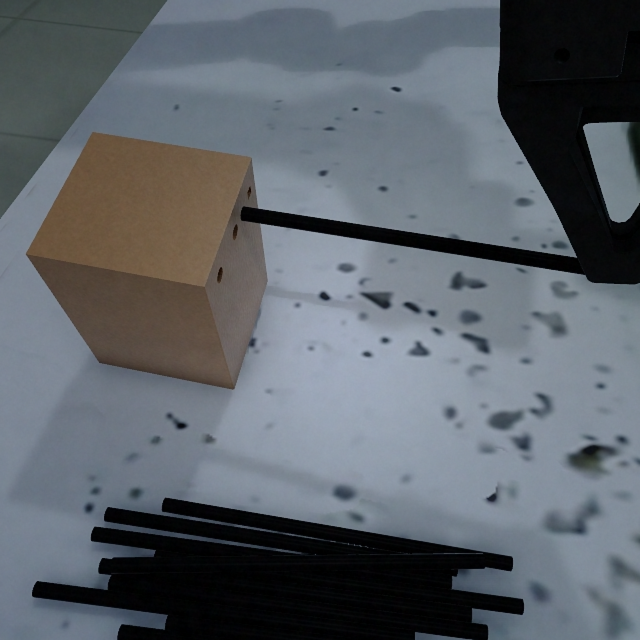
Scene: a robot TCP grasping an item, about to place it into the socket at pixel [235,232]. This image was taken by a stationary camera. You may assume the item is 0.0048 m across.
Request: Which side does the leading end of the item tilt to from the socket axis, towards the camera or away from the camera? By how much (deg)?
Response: 3 degrees away
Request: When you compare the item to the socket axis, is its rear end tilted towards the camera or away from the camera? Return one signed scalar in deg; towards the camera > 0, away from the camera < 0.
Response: 3
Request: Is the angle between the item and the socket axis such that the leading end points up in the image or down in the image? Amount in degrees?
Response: 1 degree down
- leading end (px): [242, 213]
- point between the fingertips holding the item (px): [612, 275]
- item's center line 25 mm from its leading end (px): [316, 225]
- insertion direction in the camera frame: [-0.98, -0.18, 0.11]
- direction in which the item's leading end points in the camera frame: [-0.97, -0.18, 0.17]
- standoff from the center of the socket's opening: 2 mm
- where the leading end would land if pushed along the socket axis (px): [236, 212]
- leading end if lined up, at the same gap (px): [241, 233]
